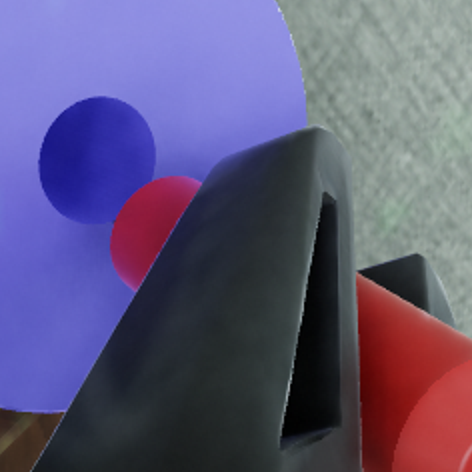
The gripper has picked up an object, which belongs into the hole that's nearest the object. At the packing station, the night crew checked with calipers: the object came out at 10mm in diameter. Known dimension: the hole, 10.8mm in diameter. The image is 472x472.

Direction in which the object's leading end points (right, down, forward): [-0.54, -0.32, 0.78]
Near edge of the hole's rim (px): (44, 138)
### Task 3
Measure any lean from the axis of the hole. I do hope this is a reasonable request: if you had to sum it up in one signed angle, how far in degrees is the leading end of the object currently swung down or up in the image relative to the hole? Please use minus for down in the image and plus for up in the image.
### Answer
+6.1°
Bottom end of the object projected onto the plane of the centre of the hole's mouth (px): (114, 212)
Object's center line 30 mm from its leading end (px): (406, 400)
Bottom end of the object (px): (166, 235)
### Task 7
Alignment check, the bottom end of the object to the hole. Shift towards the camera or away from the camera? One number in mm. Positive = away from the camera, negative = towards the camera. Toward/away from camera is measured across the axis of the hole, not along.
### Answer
-3
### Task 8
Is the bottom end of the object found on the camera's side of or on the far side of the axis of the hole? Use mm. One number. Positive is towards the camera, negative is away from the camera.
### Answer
-3
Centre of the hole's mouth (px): (99, 161)
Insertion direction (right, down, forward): [-0.58, -0.23, 0.78]
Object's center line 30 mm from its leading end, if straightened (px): (431, 351)
